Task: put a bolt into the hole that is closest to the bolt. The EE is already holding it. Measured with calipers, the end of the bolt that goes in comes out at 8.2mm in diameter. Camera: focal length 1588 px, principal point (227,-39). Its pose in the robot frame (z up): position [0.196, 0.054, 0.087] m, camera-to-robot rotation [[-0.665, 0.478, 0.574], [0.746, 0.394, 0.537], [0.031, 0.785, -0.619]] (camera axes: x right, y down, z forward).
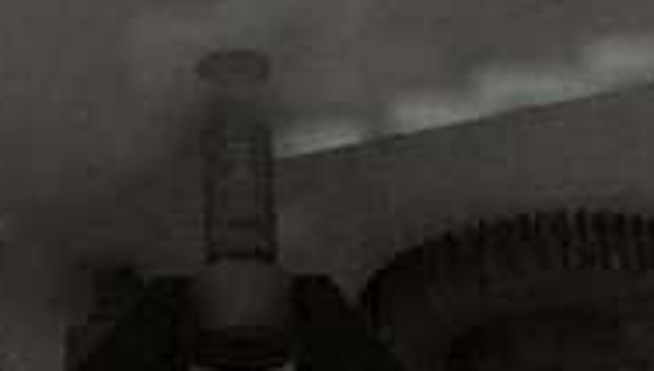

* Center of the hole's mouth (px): (233,71)
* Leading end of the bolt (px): (238,134)
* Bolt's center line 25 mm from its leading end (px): (241,324)
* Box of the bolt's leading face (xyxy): [204, 115, 271, 153]
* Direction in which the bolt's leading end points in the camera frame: [-0.01, -0.77, 0.63]
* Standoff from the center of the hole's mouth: 7.1 mm
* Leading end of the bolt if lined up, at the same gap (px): (235,120)
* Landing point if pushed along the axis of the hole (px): (235,85)
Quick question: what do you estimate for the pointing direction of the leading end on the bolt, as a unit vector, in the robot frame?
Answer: [0.00, 0.03, -1.00]
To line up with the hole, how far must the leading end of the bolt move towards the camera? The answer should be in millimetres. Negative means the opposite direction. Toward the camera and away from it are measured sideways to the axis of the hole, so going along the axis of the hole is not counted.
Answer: 3.2
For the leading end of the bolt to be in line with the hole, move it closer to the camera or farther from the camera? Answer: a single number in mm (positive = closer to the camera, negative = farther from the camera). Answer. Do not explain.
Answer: 3.2
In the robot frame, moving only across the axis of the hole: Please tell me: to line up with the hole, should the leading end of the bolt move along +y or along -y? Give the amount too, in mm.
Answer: -y, 2.3 mm
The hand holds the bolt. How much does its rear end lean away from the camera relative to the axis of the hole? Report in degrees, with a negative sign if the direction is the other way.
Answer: -1
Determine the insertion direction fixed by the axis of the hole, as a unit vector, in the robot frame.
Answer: [0.00, 0.00, -1.00]
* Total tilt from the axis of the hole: 2°
